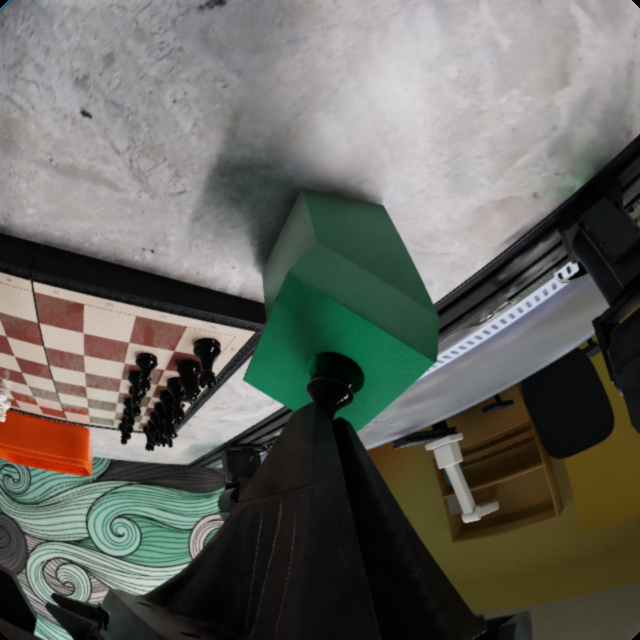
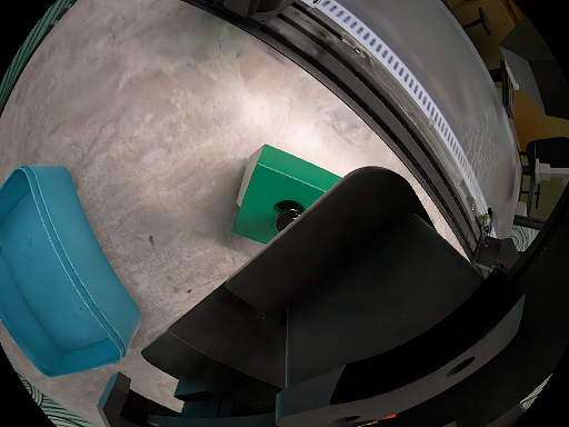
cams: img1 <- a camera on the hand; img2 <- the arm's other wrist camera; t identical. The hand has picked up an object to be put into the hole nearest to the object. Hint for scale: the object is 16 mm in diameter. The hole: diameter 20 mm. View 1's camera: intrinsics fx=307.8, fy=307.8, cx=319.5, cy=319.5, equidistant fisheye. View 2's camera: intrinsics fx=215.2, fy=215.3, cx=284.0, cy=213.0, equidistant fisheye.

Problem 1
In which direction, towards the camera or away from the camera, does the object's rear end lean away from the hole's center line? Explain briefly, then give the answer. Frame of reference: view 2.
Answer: Leading end at (288, 219)
10 mm back along its center line: (293, 231)
If it were straight, that would be at (287, 232)
The difference has a component of 1.2 px towards the camera
At about 1.45 px/mm, that's 1.2 / 1.45 = 0.8 mm
Its rear end leans asin(0.8 / 10) = 5° that way, so its leading end points away from the camera
So: towards
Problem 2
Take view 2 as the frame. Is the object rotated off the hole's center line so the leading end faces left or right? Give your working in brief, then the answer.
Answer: Leading end at (288, 219)
10 mm back along its center line: (293, 231)
If it were straight, that would be at (287, 232)
The difference has a component of 5.4 px right
At about 2.01 px/mm, that's 5.4 / 2.01 = 2.7 mm
Its rear end leans asin(2.7 / 10) = 16° that way, so its leading end points left
So: left
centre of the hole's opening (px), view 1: (335, 374)
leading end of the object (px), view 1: (332, 382)
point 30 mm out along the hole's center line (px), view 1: (303, 446)
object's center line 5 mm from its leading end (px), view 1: (329, 395)
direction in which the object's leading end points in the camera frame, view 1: [0.26, -0.76, 0.60]
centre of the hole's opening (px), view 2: (288, 215)
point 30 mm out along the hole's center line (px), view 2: (284, 258)
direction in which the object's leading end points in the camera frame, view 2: [-0.20, -0.57, 0.80]
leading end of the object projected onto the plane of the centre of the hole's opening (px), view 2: (289, 215)
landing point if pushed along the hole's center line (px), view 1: (335, 375)
